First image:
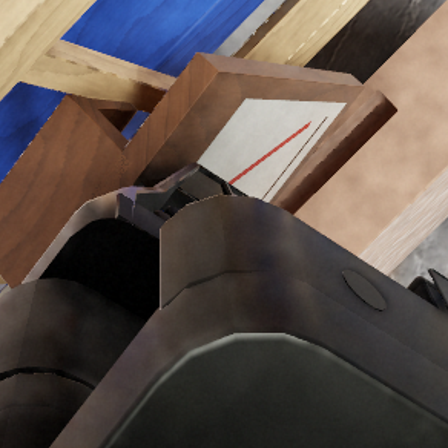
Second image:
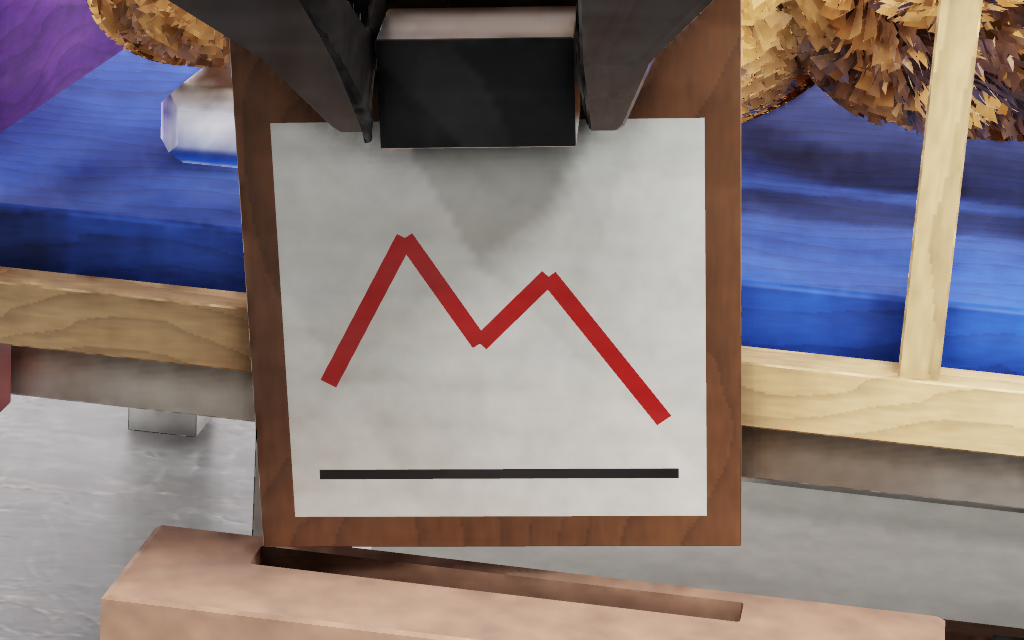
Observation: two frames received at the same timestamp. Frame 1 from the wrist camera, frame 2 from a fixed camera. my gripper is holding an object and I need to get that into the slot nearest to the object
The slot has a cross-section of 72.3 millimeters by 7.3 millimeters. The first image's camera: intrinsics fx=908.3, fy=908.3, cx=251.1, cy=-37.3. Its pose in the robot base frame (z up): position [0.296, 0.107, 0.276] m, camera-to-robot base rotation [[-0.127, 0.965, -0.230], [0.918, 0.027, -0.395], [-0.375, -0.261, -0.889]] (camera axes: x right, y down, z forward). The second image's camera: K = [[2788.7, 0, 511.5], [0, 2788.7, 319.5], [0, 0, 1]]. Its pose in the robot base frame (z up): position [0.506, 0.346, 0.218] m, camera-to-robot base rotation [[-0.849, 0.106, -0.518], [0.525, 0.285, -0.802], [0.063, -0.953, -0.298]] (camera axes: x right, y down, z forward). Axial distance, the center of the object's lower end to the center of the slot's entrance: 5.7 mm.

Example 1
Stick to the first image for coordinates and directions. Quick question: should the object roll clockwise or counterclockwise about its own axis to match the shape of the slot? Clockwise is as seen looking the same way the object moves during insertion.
Clockwise
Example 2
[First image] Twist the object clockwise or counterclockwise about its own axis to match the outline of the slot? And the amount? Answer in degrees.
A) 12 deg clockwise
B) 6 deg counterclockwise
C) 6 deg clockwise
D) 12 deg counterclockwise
C
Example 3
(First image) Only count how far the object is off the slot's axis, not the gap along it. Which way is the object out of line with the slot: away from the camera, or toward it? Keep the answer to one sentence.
It is out of line away from the camera.
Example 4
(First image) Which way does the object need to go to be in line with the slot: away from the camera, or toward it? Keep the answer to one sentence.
It needs to go toward the camera.
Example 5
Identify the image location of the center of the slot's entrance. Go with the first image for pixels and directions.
(284, 203)
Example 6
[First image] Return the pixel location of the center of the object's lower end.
(269, 192)
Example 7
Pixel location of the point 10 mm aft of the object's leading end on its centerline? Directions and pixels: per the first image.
(253, 196)
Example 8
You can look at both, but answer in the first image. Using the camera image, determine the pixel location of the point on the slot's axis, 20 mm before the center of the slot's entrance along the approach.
(254, 200)
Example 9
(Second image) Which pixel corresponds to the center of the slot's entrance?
(495, 583)
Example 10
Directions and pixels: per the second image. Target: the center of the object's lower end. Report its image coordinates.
(502, 540)
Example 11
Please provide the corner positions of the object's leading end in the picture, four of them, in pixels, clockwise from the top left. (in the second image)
(270, 533), (738, 532), (739, 546), (265, 547)
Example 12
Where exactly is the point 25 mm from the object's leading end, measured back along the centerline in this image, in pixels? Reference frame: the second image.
(496, 382)
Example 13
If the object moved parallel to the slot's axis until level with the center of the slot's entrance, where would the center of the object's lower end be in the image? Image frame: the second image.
(499, 576)
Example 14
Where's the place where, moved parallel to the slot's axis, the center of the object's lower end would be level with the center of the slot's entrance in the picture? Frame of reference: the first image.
(277, 193)
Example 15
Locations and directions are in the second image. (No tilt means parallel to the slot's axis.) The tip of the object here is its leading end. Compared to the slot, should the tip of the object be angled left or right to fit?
Left.
